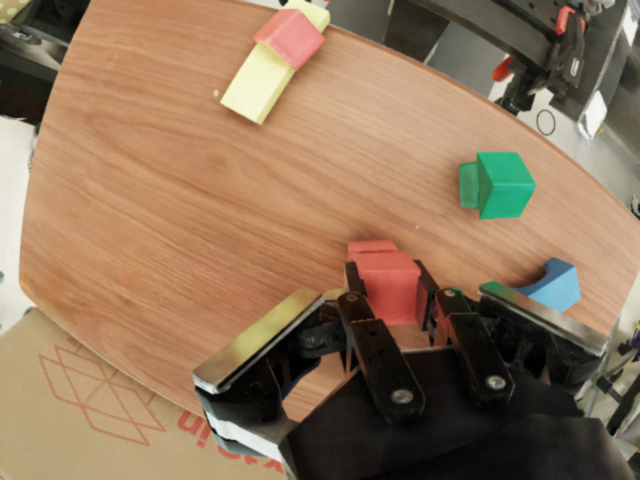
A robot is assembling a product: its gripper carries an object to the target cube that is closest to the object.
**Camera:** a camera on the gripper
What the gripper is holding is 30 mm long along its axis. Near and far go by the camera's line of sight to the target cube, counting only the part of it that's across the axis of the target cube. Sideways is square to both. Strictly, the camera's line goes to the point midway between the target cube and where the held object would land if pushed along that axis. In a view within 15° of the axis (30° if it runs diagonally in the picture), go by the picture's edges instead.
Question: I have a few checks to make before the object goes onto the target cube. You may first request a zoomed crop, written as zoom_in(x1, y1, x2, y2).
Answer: zoom_in(340, 220, 450, 330)
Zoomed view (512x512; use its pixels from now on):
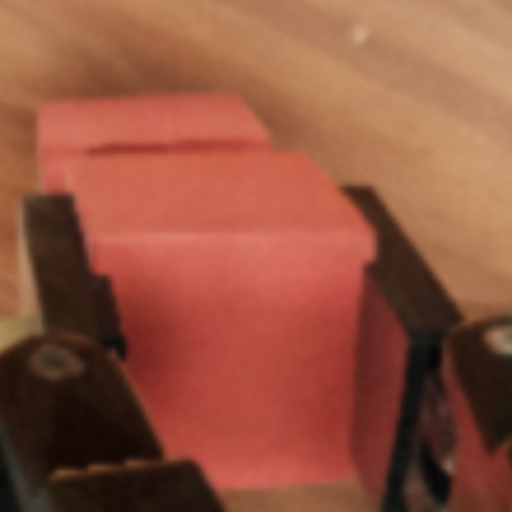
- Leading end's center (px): (182, 265)
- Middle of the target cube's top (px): (161, 256)
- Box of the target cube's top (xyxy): [40, 133, 275, 374]
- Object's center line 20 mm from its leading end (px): (213, 326)
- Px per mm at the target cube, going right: 8.0
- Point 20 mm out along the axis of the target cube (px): (178, 306)
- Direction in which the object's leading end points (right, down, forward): [0.01, -0.22, 0.98]
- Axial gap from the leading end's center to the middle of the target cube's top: 6.9 mm
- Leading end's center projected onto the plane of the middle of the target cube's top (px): (176, 249)
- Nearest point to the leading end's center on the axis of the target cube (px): (167, 272)
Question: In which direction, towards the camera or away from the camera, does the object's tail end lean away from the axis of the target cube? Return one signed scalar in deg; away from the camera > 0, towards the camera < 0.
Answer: 4
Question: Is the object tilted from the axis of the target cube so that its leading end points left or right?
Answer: Left
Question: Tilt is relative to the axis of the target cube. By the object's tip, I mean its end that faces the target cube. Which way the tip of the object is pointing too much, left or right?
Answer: It points too much to the left.
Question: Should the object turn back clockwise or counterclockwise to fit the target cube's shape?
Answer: counterclockwise
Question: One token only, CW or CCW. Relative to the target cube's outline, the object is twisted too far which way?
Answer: CW
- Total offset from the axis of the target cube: 2.0 mm
